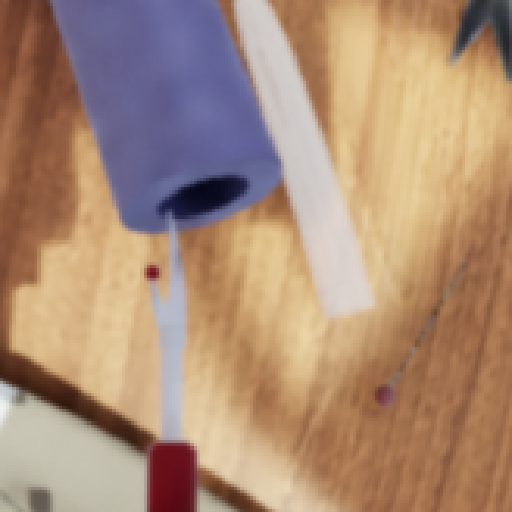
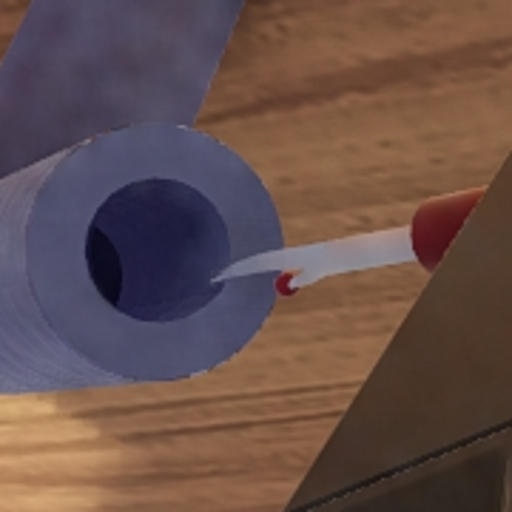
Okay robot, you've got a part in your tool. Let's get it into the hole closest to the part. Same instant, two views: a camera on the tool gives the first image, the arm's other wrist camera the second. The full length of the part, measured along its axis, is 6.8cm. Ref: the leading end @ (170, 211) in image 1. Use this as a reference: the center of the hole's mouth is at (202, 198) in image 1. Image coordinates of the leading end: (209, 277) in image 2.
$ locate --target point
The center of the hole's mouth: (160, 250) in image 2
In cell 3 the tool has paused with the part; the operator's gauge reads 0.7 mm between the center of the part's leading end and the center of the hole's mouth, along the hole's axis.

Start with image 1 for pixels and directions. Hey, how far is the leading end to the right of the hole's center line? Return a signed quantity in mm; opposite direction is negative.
-4.2

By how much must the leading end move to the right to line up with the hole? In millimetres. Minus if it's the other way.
4.2

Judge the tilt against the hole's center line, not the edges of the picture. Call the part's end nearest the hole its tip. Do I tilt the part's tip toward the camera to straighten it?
No.

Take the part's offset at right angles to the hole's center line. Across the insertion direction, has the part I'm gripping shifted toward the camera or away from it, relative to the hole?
It has shifted toward the camera.
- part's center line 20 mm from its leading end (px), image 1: (172, 377)
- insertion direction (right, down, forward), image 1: [-0.26, -0.95, 0.19]
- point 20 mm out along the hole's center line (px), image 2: (237, 230)
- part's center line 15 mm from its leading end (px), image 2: (324, 256)
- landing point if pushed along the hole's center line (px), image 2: (206, 278)
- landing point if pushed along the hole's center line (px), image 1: (168, 206)
